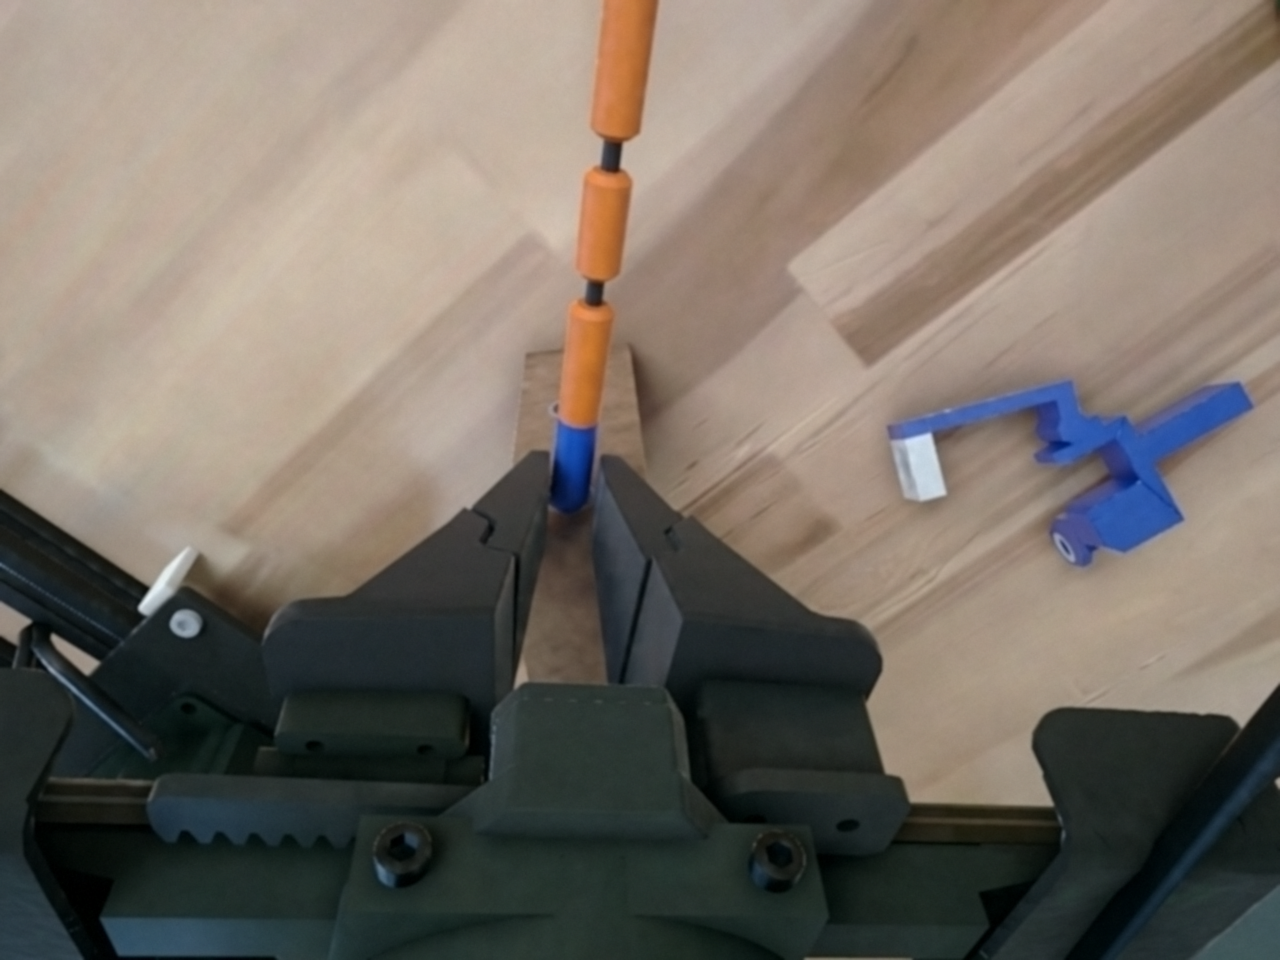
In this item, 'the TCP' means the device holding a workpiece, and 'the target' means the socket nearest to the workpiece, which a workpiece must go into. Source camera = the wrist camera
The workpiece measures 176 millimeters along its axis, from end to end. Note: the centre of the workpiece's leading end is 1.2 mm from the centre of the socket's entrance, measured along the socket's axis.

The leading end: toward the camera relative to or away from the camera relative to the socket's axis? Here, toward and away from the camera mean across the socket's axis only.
toward
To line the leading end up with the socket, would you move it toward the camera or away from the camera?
away
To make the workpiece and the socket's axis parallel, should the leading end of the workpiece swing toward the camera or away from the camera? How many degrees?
toward, 9°
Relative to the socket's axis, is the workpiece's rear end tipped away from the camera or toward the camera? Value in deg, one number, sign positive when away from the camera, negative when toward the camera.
-9
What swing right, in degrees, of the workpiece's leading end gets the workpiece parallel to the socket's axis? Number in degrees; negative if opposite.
12
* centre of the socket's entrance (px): (570, 497)
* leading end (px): (567, 510)
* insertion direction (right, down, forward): [0.09, 0.86, 0.50]
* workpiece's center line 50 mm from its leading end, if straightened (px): (531, 278)
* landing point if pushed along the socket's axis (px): (567, 514)
